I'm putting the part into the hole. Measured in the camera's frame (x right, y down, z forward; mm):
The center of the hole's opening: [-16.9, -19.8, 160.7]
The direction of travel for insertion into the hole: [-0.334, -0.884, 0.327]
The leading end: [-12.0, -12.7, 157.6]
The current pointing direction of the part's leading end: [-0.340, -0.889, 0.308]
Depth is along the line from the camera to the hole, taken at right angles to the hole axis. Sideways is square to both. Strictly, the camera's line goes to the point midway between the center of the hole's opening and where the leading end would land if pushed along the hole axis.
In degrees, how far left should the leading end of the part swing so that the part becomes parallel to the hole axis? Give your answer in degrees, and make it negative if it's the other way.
0

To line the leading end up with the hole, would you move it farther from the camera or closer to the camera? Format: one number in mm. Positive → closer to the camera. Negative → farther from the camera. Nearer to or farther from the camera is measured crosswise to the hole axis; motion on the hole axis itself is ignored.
-0.3

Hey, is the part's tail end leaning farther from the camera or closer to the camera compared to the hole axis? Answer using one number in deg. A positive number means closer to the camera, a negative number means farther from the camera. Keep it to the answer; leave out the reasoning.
-1

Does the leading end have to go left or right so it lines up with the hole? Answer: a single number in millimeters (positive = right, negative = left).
-2.1
